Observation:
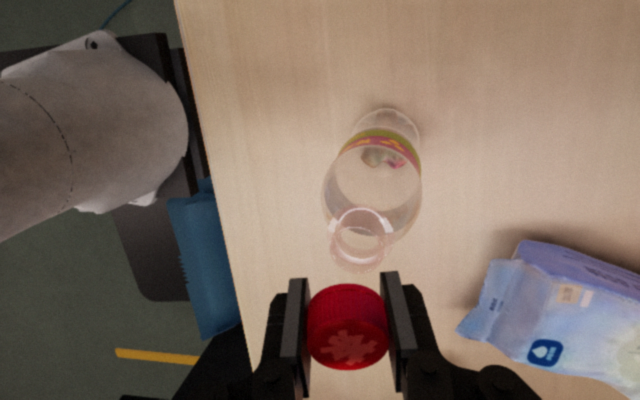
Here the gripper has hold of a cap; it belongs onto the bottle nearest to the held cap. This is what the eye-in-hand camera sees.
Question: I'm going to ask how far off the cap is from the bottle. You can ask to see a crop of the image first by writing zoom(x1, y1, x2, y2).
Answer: zoom(270, 180, 450, 360)
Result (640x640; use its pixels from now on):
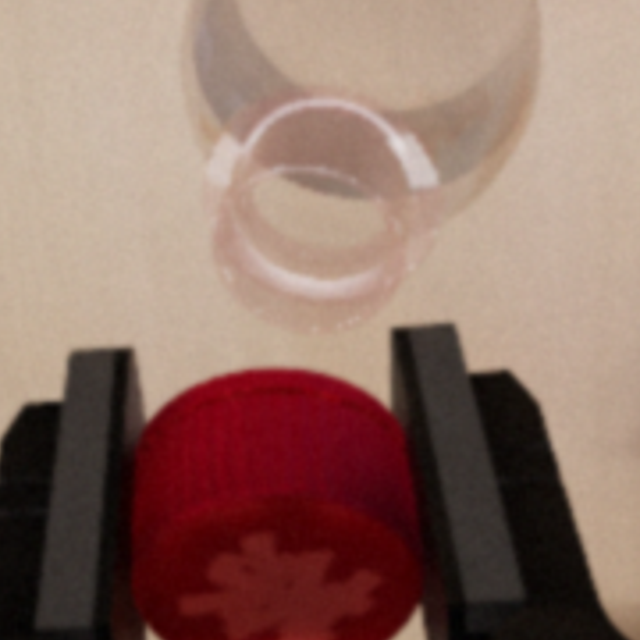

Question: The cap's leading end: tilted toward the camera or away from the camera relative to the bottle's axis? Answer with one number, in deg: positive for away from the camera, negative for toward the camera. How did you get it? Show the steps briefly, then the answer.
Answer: Leading end at [271, 464]
10 mm back along its center line: [276, 542]
If it were straight, that would be at [256, 525]
The difference has a component of 14.5 px away from the camera
At about 8.01 px/mm, that's 14.5 / 8.01 = 1.8 mm
Its tail end leans asin(1.8 / 10) = 10° that way, so its leading end points toward the camera
So: -10

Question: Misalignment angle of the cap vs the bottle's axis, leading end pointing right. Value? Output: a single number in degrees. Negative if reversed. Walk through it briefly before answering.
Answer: Leading end at [271, 464]
10 mm back along its center line: [276, 542]
If it were straight, that would be at [256, 525]
The difference has a component of 23.4 px right
At about 10.06 px/mm, that's 23.4 / 10.06 = 2.3 mm
Its tail end leans asin(2.3 / 10) = 13° that way, so its leading end points left
So: -13

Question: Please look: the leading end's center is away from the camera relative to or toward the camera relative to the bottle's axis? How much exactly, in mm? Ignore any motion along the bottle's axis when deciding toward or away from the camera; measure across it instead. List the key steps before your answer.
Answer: Leading end at [271, 464], bottle at [306, 251]
Gap along the axis ≈ 35.0 mm
Pushed straight on, it lands at [309, 300]
Its miss has a component of 46.9 px away from the camera
Scale that way ≈ 6.82 px/mm
Offset = 46.9 / 6.82 = 6.9 mm
So: 6.9 mm away

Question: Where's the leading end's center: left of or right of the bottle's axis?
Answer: Right

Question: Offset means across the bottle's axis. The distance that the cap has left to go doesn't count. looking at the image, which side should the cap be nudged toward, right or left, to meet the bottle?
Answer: left
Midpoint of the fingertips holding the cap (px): [269, 439]
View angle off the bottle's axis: 29°
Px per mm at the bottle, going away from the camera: 6.9
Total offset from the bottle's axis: 7.1 mm
